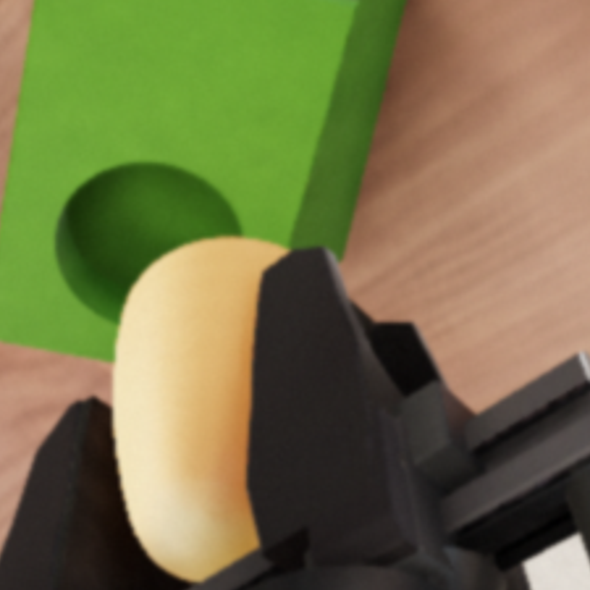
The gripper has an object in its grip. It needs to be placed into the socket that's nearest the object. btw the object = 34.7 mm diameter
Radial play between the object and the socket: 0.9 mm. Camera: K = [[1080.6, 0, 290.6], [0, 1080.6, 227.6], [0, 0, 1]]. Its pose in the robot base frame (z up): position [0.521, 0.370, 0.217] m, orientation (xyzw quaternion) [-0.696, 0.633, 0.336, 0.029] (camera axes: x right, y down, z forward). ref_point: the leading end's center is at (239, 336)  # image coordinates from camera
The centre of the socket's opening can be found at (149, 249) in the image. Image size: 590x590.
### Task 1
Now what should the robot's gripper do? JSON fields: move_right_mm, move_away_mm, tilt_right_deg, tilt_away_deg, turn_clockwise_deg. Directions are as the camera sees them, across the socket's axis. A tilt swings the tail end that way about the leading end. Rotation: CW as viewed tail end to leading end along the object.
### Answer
{"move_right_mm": -16.2, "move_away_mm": 12.1, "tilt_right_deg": 5, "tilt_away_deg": -4, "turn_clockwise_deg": 0}

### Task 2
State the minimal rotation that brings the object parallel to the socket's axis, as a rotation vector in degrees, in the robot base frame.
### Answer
[6, 3, 2]

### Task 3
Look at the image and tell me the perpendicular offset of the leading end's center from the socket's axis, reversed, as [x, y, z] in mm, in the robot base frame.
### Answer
[-9.6, 15.0, 9.7]

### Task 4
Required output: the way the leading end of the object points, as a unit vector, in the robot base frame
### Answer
[0.05, 0.45, -0.89]
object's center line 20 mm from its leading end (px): (223, 421)
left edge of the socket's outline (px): (54, 240)
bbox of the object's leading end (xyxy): [123, 234, 356, 428]
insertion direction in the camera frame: [-0.04, -0.43, 0.90]
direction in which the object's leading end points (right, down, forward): [0.06, -0.48, 0.88]
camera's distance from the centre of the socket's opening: 21.1 cm
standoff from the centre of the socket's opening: 50 mm
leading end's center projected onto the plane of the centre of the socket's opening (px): (239, 199)
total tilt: 7°
